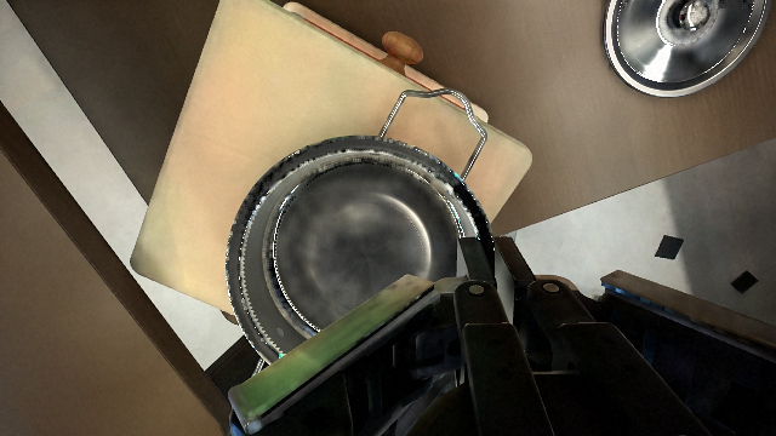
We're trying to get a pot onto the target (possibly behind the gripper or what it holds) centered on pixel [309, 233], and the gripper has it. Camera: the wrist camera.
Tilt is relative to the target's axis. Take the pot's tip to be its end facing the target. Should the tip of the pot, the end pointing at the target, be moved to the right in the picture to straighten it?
No

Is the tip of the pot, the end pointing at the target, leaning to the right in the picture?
Yes

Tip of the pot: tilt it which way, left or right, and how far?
4.5° to the left

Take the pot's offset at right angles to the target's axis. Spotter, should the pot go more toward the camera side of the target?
No

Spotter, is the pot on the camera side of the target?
Yes

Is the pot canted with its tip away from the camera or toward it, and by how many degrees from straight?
Tip away from the camera, 15.6°

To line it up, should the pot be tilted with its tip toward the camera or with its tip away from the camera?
Tilt it 15.6° with its tip toward the camera.

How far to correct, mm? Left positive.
28.0 mm
